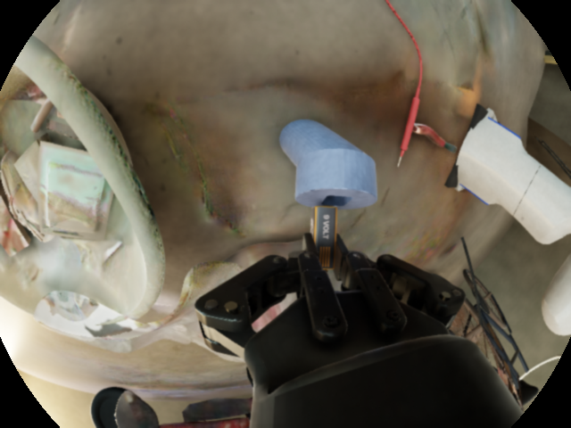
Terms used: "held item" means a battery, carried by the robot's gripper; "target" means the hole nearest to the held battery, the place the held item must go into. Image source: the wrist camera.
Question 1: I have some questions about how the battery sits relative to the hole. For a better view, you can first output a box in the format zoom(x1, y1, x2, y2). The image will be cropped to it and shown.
zoom(280, 170, 400, 290)
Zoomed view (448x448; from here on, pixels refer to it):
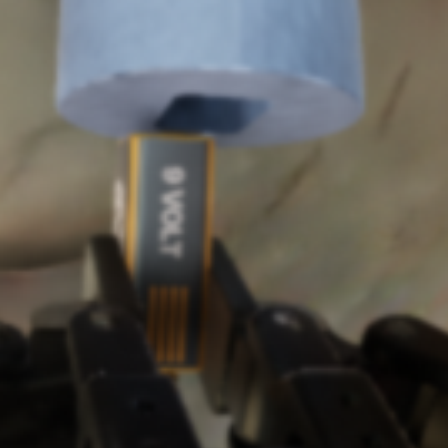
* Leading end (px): (162, 139)
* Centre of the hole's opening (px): (210, 115)
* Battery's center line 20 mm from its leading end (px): (159, 238)
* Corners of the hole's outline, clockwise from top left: (177, 93), (278, 101), (236, 134), (150, 128)
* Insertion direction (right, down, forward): [0.06, -0.98, 0.18]
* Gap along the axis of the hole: 2.9 mm
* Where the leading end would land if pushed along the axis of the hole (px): (163, 125)
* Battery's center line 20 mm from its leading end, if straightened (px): (159, 237)

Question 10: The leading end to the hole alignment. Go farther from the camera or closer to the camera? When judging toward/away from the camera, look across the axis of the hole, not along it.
Closer

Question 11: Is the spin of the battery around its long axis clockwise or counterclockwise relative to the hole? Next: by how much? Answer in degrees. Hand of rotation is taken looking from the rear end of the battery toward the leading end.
0 degrees

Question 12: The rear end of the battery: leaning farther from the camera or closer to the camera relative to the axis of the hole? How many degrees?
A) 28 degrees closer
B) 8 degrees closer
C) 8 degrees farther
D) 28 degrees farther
C

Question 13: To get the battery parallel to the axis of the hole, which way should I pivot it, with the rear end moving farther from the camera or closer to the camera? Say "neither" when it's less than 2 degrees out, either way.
Closer

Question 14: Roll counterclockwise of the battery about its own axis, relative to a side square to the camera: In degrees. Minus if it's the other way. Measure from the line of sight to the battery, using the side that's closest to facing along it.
-10
